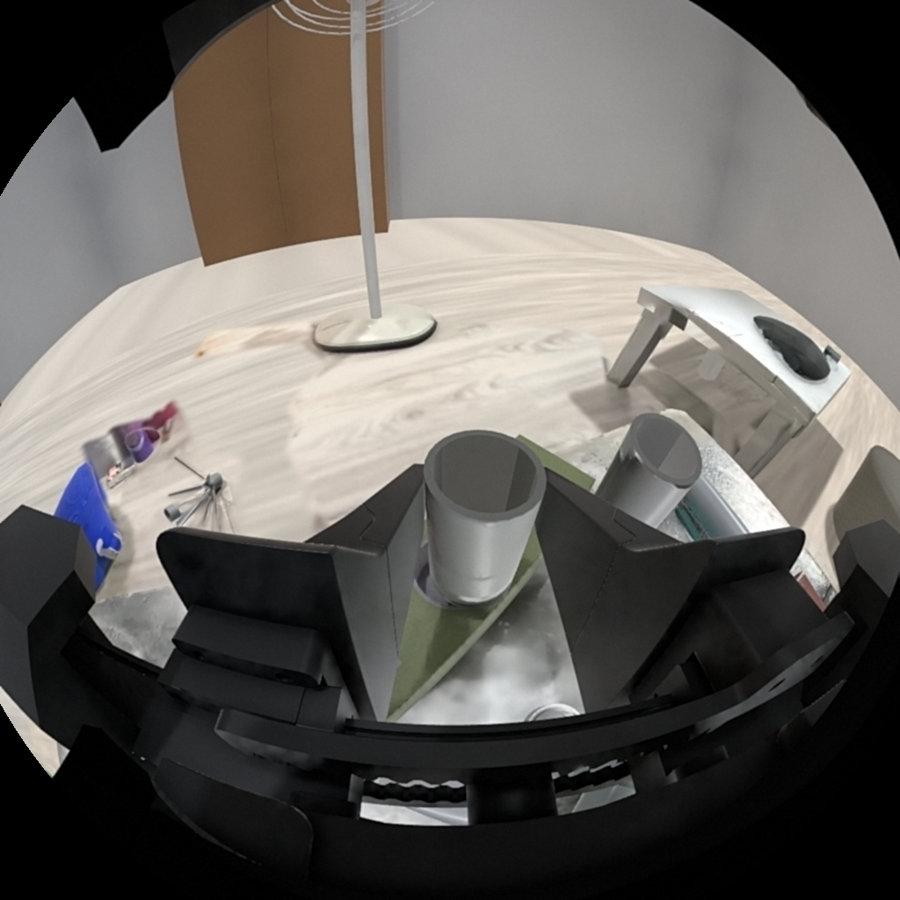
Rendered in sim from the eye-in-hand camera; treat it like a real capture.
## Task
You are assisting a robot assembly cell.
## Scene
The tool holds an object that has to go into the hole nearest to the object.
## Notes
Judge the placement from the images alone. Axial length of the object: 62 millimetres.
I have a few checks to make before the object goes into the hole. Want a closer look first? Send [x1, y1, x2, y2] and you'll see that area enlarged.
[340, 420, 600, 680]
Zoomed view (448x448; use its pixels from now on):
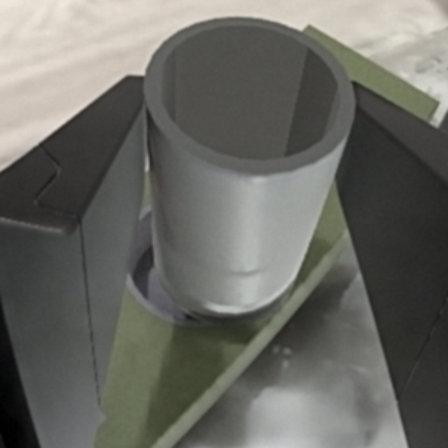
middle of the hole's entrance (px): (195, 256)
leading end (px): (225, 261)
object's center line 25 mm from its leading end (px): (233, 208)
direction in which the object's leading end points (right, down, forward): [-0.02, 0.71, 0.70]
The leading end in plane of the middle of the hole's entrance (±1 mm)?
no
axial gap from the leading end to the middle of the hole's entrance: 10 mm
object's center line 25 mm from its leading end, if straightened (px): (232, 212)
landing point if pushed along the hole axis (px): (223, 277)
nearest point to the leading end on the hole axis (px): (195, 239)
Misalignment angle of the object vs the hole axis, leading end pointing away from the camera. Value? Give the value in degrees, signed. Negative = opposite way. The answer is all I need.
-2.4
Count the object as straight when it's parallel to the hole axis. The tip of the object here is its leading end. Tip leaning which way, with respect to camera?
Toward the camera.
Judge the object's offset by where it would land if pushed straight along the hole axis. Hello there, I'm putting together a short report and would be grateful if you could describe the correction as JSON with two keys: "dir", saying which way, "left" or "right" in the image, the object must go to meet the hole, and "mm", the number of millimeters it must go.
{"dir": "left", "mm": 8}
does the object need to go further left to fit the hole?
yes
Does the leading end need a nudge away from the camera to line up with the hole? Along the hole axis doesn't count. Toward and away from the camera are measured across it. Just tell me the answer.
yes
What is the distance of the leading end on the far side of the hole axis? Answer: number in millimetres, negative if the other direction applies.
-5
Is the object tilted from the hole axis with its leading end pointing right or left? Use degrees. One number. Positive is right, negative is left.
-0.3
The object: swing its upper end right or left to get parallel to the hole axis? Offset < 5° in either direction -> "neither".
neither
